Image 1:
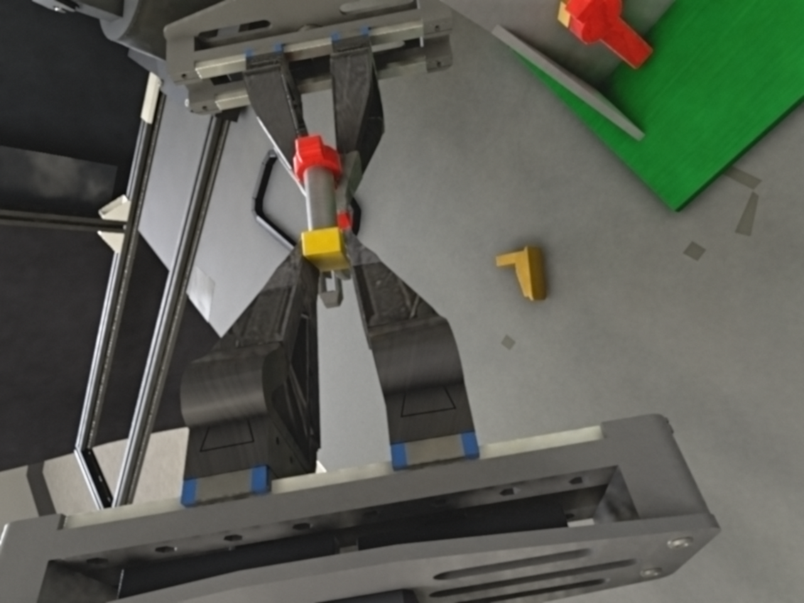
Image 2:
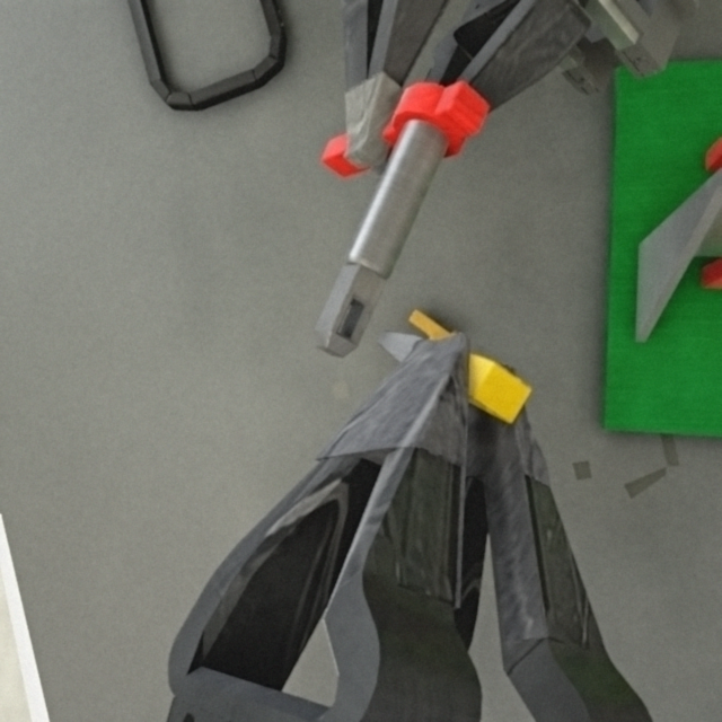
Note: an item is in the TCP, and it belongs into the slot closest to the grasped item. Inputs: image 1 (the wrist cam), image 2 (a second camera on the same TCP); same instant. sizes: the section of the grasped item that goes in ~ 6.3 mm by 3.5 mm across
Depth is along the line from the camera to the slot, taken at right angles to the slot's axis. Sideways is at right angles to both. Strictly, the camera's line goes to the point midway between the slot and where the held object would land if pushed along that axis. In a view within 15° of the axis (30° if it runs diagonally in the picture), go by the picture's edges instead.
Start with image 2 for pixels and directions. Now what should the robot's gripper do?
Swing the item's back end 10° up in the image and 4° away from the camera, pivoting on its leading end. Twist it 2° counterclockwise, as seen from its back end. Move the item 4.8 mm up in the image and 7.5 mm toward the camera. Then push it straight in.
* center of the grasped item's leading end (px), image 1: [347, 275]
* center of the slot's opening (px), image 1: [327, 279]
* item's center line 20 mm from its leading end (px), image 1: [337, 263]
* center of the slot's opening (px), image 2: [353, 318]
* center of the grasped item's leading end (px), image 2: [384, 339]
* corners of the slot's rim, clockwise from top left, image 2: [354, 296], [368, 304], [352, 340], [338, 332]
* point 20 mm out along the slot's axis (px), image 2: [399, 319]
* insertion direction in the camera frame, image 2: [-0.52, -0.07, 0.85]
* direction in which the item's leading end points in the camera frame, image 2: [-0.44, -0.24, 0.86]
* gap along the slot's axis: 3.2 mm
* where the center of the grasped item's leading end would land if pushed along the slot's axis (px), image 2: [377, 338]
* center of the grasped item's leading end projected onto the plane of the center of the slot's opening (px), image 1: [348, 278]
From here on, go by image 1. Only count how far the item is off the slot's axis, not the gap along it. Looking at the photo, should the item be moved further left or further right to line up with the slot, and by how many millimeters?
Further left, 7.8 mm
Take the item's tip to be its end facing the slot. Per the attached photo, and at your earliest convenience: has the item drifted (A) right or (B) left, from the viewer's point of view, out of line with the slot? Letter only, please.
A
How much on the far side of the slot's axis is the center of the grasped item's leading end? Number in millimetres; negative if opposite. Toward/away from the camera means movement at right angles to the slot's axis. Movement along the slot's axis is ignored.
-4.2
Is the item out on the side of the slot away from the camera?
No
